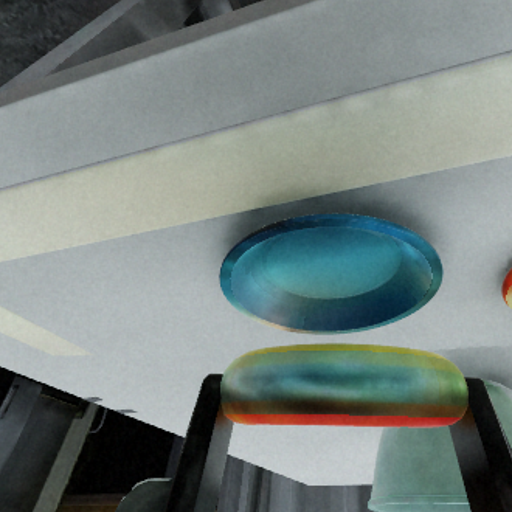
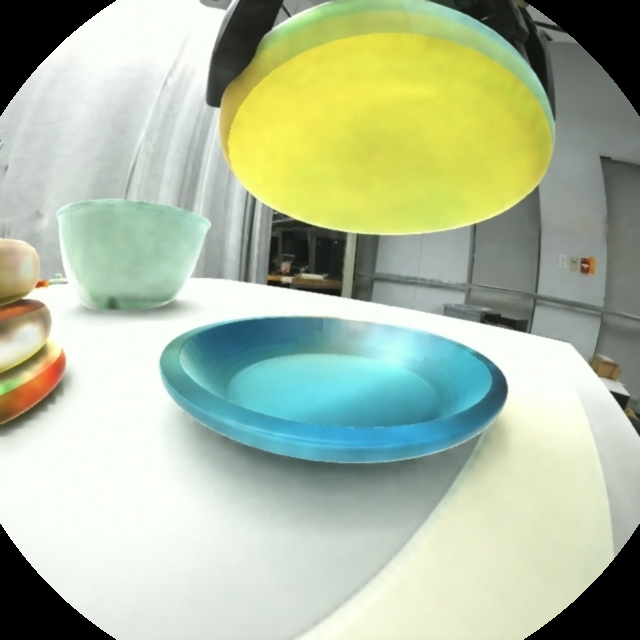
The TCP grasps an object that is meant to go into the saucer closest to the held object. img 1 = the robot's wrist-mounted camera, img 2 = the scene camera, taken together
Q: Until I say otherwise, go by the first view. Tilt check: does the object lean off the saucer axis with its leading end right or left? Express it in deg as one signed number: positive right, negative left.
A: 1

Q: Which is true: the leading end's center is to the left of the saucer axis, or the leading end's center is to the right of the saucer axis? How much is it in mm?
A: Right, 4.3 mm

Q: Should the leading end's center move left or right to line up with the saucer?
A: Left

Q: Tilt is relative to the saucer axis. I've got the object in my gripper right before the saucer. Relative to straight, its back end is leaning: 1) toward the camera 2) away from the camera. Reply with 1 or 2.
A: 2

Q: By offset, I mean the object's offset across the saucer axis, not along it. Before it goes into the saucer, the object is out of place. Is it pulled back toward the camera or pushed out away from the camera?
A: Pulled back

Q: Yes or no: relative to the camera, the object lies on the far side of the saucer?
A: No
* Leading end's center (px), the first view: [342, 357]
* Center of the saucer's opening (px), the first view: [330, 288]
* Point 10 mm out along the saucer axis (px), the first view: [330, 308]
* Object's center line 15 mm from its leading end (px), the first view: [342, 408]
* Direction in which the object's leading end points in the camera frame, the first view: [0.02, -0.87, 0.48]
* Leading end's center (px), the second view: [402, 186]
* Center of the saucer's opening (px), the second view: [343, 345]
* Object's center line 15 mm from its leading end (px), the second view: [393, 135]
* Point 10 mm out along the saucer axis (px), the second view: [347, 311]
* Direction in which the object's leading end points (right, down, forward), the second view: [0.02, 1.00, -0.05]
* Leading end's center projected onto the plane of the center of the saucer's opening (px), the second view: [383, 373]
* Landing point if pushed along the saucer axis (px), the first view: [340, 258]
